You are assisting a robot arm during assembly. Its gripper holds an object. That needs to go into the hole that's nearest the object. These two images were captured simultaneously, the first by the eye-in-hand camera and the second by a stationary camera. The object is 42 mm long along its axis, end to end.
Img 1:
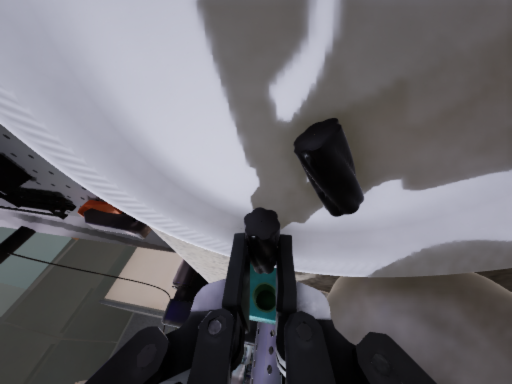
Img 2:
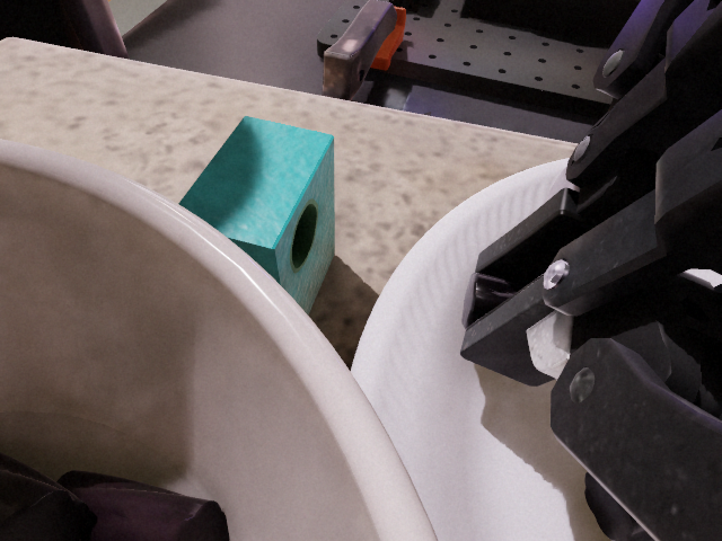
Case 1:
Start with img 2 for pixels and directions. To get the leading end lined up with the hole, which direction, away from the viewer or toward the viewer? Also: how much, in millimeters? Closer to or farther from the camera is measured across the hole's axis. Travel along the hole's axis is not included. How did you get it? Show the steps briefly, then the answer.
Leading end at x=465, y=298, hole at x=304, y=236
Gap along the axis ≈ 42.6 mm
Pushed straight in, it lands at x=307, y=257
Its miss has a component of 8.3 px away from the viewer
Scale that way ≈ 1.01 px/mm
Offset = 8.3 / 1.01 = 8.2 mm
Final answer: Toward, 8.2 mm
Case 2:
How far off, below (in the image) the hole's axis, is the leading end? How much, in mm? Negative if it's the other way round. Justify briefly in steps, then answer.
Leading end at x=465, y=298, hole at x=304, y=236
Gap along the axis ≈ 42.6 mm
Pushed straight in, it lands at x=307, y=257
Its miss has a component of 20.1 px toward the bottom of the picture
Scale that way ≈ 3.87 px/mm
Offset = 20.1 / 3.87 = 5.2 mm
Final answer: 5.2
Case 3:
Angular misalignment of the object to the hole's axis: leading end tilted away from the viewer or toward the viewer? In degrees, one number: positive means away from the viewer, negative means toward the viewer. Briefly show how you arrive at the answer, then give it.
If it were straight, the object would be seen about 95° from end-on
It's seen about 96° from end-on
Its rear end leans 96 - 95 = 1° away from the viewer, so its leading end points toward the viewer
Final answer: -1
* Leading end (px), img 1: x=263, y=261
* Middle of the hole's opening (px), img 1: x=265, y=296
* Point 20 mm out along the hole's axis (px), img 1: x=264, y=289
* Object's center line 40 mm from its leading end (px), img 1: x=259, y=223
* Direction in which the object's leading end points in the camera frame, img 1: [0.07, 0.69, 0.72]
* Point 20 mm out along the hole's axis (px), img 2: x=382, y=255
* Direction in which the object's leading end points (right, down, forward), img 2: [-0.96, -0.27, 0.12]
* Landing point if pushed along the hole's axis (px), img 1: x=266, y=282
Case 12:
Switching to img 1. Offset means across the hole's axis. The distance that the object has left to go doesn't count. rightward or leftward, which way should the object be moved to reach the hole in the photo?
leftward
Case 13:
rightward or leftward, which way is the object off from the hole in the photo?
rightward
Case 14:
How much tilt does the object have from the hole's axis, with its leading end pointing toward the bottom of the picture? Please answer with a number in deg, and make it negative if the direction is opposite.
2
